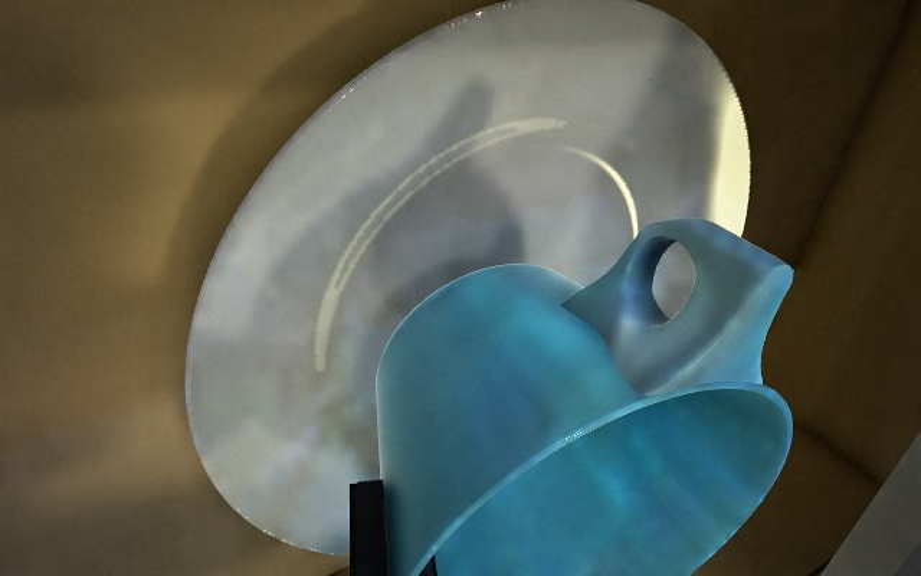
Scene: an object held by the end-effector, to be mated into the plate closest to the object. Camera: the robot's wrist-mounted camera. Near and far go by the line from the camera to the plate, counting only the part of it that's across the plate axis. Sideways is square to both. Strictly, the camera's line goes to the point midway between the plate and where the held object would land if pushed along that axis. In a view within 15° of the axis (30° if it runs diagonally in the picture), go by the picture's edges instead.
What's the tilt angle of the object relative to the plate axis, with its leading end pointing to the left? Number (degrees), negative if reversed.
-6.4
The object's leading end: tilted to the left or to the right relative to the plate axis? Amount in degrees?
right, 6.4°
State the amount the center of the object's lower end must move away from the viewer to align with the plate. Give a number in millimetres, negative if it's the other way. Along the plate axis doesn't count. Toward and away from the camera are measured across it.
26.5
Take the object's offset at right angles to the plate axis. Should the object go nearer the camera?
No
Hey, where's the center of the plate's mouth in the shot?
(519, 347)
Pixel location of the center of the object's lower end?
(482, 355)
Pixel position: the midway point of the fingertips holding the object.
(388, 504)
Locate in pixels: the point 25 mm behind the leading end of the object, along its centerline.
(521, 415)
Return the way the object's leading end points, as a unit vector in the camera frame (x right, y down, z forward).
[-0.39, -0.56, 0.73]
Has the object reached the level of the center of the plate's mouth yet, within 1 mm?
no
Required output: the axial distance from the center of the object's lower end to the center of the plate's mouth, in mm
13.8 mm
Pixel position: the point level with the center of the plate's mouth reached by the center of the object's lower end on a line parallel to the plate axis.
(460, 330)
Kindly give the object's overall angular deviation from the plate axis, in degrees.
6.5°
